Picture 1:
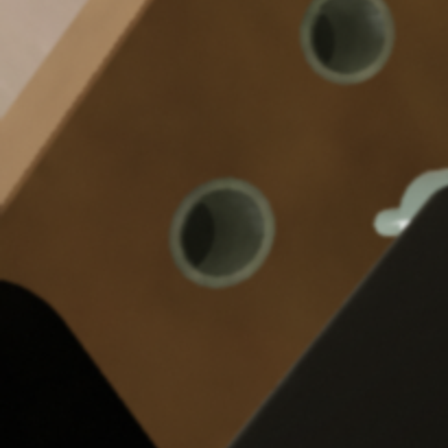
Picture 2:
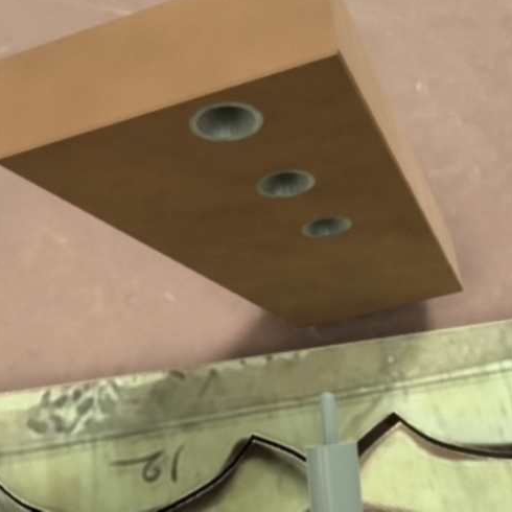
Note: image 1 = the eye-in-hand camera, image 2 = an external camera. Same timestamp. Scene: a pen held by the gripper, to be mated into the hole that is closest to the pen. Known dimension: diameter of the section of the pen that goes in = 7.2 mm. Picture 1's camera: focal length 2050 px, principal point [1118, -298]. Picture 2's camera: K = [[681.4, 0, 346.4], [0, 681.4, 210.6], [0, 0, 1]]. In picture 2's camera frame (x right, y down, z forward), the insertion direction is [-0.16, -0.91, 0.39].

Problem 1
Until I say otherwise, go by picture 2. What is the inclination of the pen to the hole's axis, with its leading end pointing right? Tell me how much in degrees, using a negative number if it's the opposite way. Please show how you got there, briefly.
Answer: Leading end at [326, 391]
10 mm back along its center line: [332, 465]
If it were straight, that would be at [337, 465]
The difference has a component of 4.2 px left
At about 7.24 px/mm, that's 4.2 / 7.24 = 0.6 mm
Its rear end leans asin(0.6 / 10) = 3° that way, so its leading end points right
=> 3
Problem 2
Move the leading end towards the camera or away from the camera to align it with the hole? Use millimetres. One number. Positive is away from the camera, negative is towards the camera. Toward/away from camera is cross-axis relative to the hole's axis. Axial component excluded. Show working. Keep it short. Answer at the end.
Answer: Picture 2: leading end at [326, 391], hole at [285, 184]
Picture 1: leading end at [379, 224], hole at [222, 232]
Let g be the gap along the axis, d the offset away from picture 2's camera, and s the offset to the right in picture 2
s ≈ 1.9 mm
In picture 2 it looks 30.2 mm out along the axis: 0.9 g + 0.44 d = 30.2
In picture 1 it looks -0.1 mm across the axis (down is positive): -0.66 d - 0.75 s = -0.1
Solving: g = 34.5 mm, d = -2.0 mm
=> 2.0
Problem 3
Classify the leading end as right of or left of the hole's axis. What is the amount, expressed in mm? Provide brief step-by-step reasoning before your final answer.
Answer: Leading end at [326, 391], hole at [285, 184]
Gap along the axis ≈ 34.6 mm
Pushed straight in, it lands at [295, 177]
Its miss has a component of 11.5 px right
Scale that way ≈ 6.1 px/mm
Offset = 11.5 / 6.1 = 1.9 mm
=> right, 1.9 mm
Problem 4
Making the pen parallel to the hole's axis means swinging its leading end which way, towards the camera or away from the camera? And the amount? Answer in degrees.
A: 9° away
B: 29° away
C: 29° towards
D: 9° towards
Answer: A
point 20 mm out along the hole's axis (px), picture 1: [325, 227]
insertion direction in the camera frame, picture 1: [-0.74, 0.19, 0.65]
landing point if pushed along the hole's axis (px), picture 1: [194, 232]
